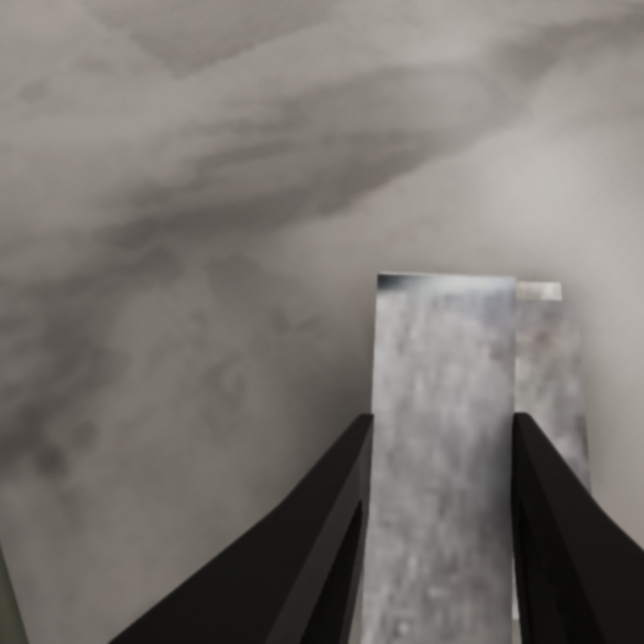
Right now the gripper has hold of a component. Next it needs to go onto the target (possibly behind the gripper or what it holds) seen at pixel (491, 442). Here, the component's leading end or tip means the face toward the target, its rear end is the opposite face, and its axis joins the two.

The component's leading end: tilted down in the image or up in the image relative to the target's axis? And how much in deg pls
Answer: 14 deg up

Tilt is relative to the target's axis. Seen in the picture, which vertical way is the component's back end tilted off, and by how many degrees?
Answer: Down, 14°

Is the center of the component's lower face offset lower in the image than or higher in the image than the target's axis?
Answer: Higher

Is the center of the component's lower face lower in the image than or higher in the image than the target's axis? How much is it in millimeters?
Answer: 0.8 mm higher

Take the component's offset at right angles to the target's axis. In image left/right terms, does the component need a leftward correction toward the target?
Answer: No

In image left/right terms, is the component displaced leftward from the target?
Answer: Yes

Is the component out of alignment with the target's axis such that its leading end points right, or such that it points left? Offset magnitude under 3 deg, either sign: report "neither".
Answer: Right

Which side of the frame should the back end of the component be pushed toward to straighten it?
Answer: Right

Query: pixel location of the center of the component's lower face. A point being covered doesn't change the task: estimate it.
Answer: (442, 451)

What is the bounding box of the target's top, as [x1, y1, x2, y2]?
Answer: [383, 294, 602, 621]

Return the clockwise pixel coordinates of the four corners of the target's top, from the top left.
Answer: (399, 294), (578, 299), (602, 620), (383, 621)

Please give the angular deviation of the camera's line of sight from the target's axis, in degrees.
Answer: 10

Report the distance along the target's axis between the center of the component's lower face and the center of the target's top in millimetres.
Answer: Unclear when looking along the axis: roughly 12 to 28 mm. A side view would help.

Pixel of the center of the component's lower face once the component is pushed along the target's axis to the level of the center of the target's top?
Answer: (435, 439)
